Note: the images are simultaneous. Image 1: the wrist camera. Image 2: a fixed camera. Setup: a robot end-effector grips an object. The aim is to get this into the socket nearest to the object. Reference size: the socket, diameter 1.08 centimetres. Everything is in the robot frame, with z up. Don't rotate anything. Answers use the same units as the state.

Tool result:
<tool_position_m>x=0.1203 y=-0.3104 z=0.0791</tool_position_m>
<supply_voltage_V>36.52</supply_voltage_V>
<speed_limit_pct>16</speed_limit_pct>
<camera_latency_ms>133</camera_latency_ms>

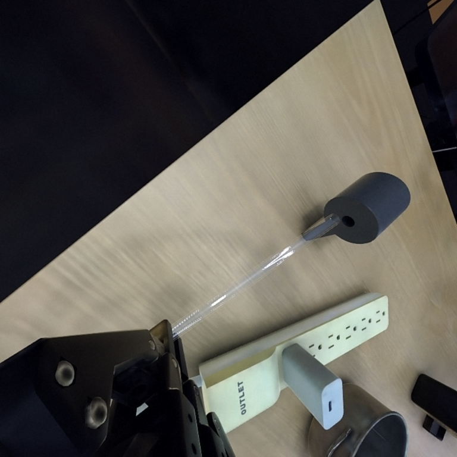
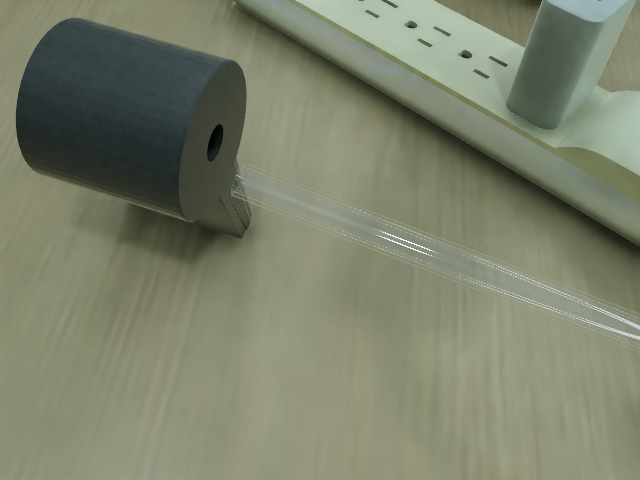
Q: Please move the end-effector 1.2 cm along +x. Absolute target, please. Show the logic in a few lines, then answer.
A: Now at x=0.1203 y=-0.3104 z=0.0791
Move by x=0.0120 y=0.0000 z=0.0000
x: 0.1203 + 0.0120 = 0.1323
y: -0.3104 + 0.0000 = -0.3104
z: 0.0791 + 0.0000 = 0.0791
So: x=0.1323 y=-0.3104 z=0.0791
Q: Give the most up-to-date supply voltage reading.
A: 36.52 V
